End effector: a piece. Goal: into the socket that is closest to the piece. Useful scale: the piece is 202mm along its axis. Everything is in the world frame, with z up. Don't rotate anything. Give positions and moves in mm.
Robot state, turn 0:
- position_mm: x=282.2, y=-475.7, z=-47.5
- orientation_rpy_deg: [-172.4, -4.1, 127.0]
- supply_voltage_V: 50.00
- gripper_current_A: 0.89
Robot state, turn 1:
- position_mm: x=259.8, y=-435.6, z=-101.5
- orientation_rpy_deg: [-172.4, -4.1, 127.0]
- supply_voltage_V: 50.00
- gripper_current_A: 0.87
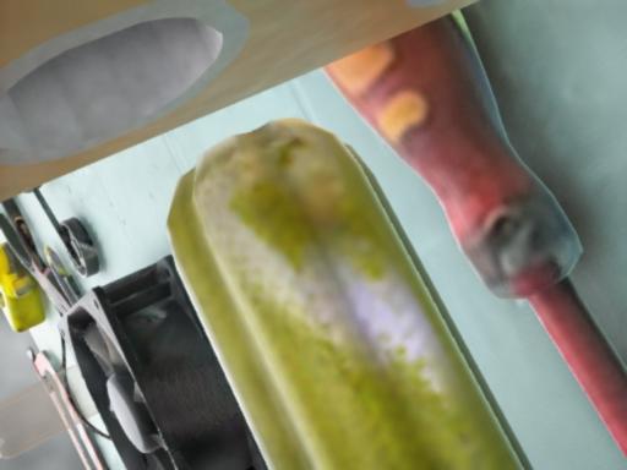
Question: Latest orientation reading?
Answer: [-172.4, -4.1, 127.0]
